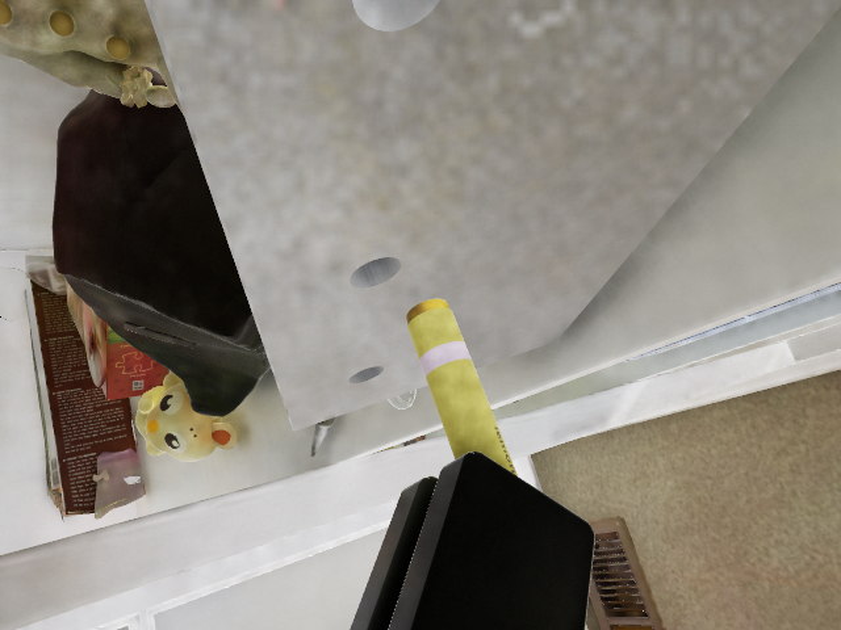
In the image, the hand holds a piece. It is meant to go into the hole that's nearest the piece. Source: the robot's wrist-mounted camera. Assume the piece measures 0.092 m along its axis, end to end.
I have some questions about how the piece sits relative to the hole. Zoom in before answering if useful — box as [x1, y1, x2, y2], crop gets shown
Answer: [290, 190, 600, 500]
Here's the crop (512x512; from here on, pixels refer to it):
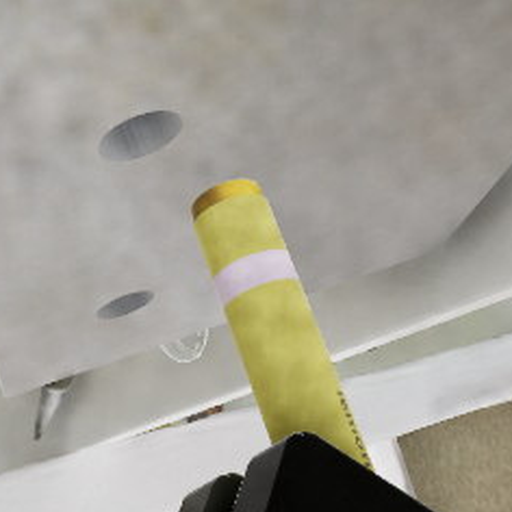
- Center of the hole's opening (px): (140, 136)
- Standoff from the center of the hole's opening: 9.5 mm
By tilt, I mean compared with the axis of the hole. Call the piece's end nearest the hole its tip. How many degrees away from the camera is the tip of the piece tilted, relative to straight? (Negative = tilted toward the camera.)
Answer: 2°
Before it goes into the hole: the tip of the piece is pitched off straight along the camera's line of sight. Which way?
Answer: Away from the lens
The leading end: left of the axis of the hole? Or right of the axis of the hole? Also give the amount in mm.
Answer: Right, 5.5 mm
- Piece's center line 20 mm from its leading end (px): (294, 383)
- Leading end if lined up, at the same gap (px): (172, 216)
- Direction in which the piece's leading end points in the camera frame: [-0.32, -0.86, 0.39]
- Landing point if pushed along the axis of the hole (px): (190, 117)
